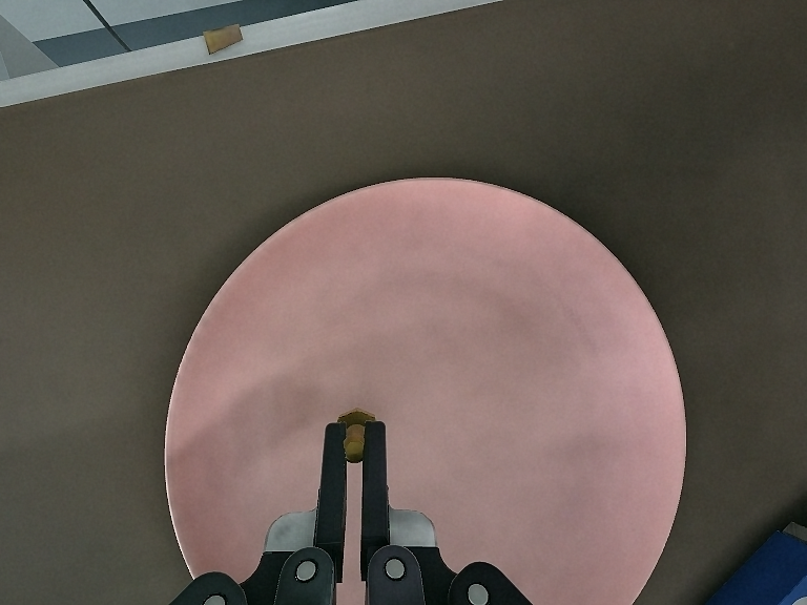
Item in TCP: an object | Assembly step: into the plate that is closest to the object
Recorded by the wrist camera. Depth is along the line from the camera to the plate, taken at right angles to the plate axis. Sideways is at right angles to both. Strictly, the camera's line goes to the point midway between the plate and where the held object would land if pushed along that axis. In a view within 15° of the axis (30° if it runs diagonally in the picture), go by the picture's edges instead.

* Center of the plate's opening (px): (449, 439)
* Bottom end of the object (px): (357, 431)
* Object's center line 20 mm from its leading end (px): (355, 443)
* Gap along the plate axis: 0.28 cm
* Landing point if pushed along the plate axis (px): (356, 429)
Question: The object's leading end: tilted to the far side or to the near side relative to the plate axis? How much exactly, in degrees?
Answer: 5° to the far side
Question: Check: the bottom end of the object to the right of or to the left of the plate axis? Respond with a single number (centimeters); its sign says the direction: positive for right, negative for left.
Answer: -2.81
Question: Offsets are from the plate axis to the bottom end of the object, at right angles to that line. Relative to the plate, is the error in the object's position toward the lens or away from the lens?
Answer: Toward the lens
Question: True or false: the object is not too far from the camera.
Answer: True
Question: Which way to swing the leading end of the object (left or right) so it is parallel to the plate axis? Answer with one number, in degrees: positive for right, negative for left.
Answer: -1
